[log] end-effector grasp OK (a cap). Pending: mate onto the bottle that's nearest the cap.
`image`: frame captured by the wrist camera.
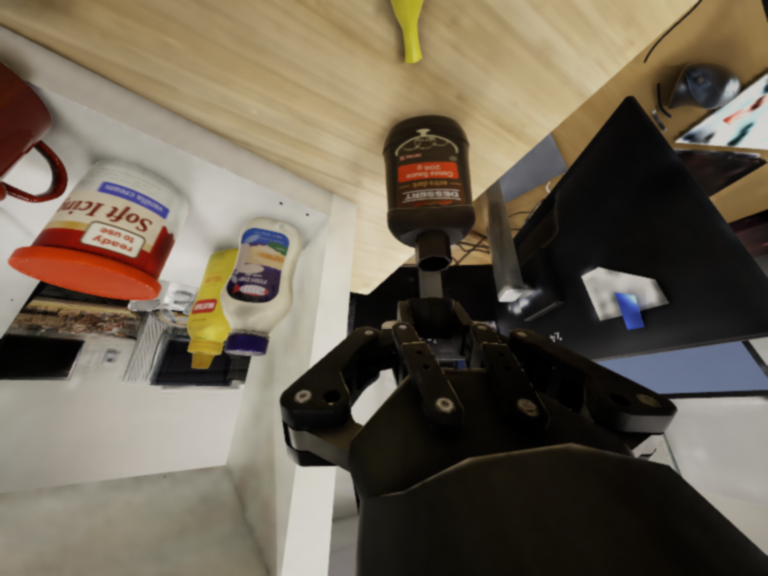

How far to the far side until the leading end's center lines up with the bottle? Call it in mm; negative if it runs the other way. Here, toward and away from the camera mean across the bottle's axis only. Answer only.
0

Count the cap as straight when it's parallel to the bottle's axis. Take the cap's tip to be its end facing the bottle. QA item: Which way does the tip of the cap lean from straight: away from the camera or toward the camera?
The tip leans 13.6° toward the camera.

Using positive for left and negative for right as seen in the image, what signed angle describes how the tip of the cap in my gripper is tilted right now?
-2.4°

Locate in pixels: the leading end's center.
(429, 300)

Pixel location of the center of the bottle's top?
(433, 264)

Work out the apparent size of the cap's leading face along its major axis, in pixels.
47 px

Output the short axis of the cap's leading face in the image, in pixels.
6 px

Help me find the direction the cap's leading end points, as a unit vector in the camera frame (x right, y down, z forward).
[0.01, -0.98, 0.18]

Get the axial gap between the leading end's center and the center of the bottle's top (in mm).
28 mm

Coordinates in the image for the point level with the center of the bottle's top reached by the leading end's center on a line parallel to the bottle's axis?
(427, 265)

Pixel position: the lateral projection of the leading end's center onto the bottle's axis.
(436, 299)

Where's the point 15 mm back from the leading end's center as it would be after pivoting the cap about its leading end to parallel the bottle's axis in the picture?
(431, 321)
